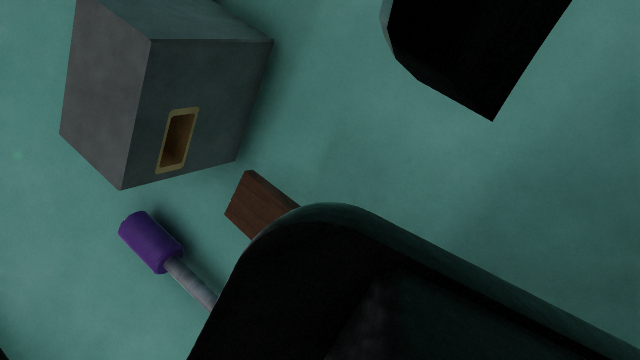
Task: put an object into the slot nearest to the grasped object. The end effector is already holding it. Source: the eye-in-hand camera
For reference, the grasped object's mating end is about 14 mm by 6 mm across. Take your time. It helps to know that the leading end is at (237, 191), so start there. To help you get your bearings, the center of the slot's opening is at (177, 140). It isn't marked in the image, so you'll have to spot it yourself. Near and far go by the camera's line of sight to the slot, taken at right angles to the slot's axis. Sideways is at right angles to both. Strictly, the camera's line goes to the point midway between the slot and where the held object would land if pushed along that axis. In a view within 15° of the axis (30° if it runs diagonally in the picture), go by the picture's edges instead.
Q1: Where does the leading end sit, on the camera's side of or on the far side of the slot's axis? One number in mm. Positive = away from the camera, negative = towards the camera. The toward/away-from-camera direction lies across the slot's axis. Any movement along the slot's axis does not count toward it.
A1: 3

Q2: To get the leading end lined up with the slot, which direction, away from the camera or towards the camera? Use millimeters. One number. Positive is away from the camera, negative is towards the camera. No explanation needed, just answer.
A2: -3

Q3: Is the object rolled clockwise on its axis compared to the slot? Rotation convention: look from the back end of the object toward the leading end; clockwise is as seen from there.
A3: Yes

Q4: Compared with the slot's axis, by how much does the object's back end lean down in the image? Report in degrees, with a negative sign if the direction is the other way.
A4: 0

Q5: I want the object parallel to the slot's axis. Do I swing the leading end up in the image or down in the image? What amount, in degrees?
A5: 0°
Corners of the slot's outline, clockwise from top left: (171, 116), (195, 112), (182, 162), (158, 168)
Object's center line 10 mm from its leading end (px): (264, 214)
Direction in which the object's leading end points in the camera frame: [-0.74, -0.56, 0.38]
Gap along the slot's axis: 22 mm
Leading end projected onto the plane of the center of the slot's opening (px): (182, 146)
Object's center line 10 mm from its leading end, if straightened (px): (264, 214)
